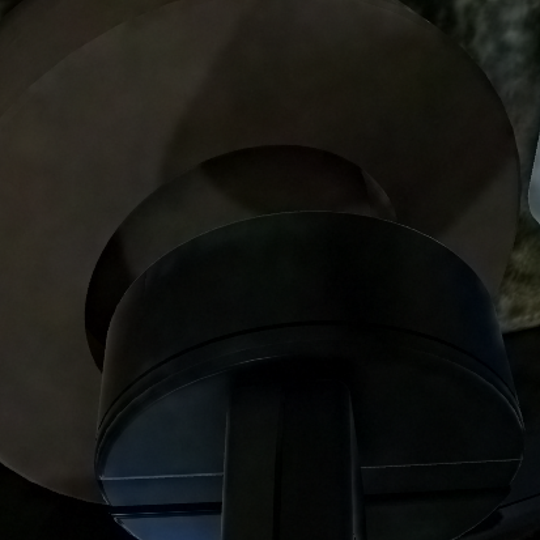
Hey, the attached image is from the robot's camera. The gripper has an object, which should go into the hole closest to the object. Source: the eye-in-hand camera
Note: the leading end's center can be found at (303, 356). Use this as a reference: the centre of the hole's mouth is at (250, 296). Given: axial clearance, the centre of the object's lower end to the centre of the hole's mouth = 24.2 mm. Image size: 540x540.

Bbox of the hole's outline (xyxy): [85, 145, 401, 420]
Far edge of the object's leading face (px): (358, 453)
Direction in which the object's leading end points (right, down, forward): [-0.09, -0.83, 0.55]
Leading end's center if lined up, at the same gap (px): (306, 392)
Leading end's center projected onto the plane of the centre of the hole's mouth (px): (246, 261)
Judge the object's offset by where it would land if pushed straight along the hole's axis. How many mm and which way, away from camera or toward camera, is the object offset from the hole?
7.1 mm toward the camera.
